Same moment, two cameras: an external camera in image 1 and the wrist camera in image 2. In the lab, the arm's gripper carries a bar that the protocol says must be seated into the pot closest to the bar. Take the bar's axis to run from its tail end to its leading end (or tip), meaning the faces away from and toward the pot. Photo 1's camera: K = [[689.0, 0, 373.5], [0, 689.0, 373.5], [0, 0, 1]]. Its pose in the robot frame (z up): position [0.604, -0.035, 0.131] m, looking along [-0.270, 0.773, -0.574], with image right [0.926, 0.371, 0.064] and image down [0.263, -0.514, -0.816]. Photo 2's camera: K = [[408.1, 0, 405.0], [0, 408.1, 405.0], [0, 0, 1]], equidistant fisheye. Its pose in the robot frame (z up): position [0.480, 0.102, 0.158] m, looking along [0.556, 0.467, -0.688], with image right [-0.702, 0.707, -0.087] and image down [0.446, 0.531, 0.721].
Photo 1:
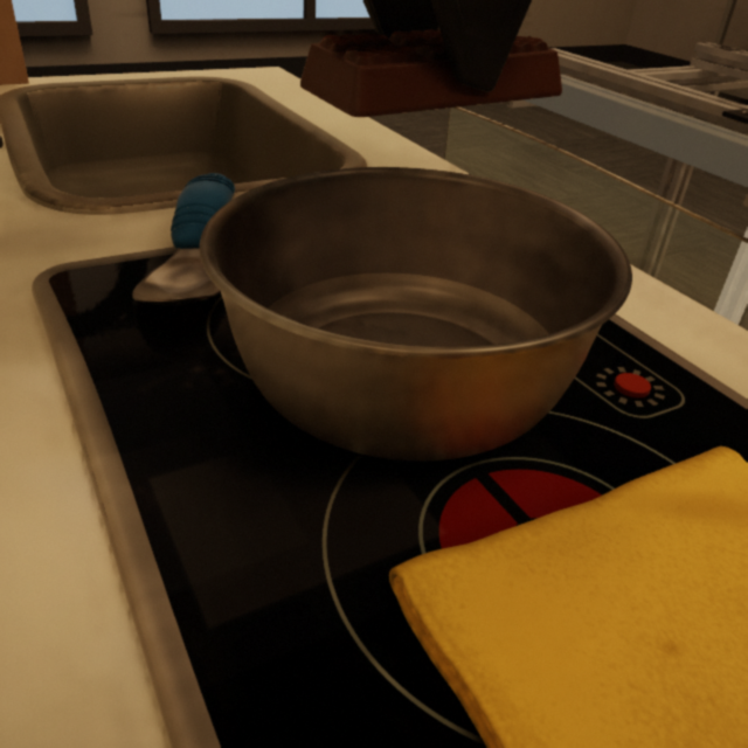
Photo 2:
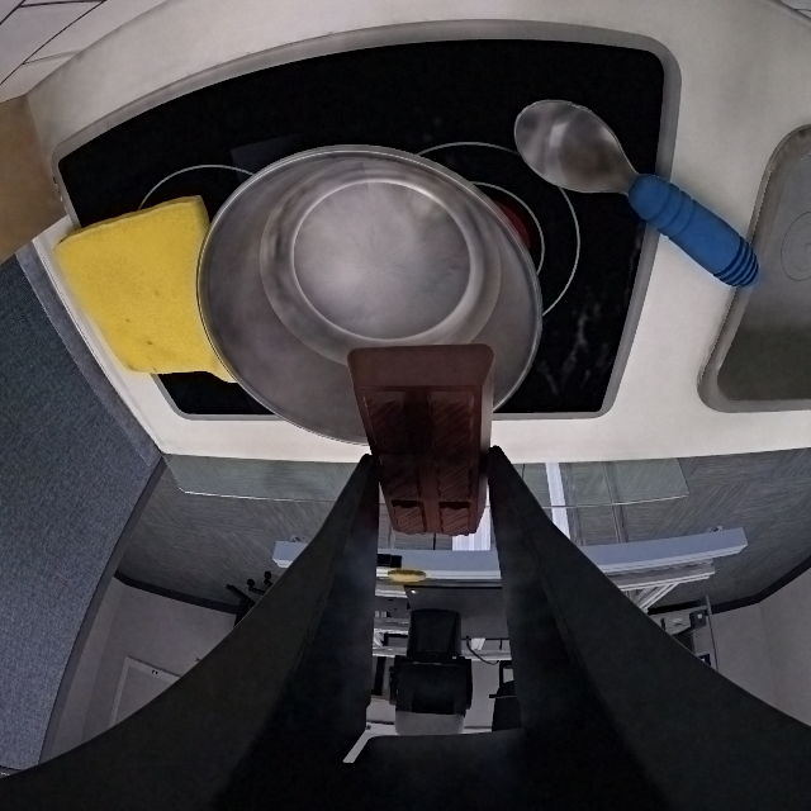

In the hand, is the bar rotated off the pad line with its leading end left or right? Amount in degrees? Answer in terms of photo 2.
5 degrees right
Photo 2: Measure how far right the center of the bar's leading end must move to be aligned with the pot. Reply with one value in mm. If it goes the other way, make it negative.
-26.5
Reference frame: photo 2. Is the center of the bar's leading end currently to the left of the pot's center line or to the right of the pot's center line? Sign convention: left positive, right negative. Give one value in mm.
-26.5
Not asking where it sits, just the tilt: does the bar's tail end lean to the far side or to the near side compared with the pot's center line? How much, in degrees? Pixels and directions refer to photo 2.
1 degree to the near side
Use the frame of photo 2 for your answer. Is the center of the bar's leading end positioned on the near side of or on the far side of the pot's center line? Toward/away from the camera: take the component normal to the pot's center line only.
far side
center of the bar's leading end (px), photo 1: (433, 90)
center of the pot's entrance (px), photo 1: (416, 236)
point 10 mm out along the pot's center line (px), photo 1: (420, 203)
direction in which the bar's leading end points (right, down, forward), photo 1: [-0.05, 0.81, 0.58]
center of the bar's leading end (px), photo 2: (429, 444)
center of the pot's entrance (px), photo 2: (359, 332)
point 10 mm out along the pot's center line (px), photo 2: (354, 351)
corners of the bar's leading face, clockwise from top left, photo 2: (345, 347), (494, 342), (485, 507), (388, 506)
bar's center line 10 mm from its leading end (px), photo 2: (427, 472)
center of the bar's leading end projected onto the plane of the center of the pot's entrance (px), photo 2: (434, 368)
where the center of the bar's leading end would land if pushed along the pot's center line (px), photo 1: (421, 200)
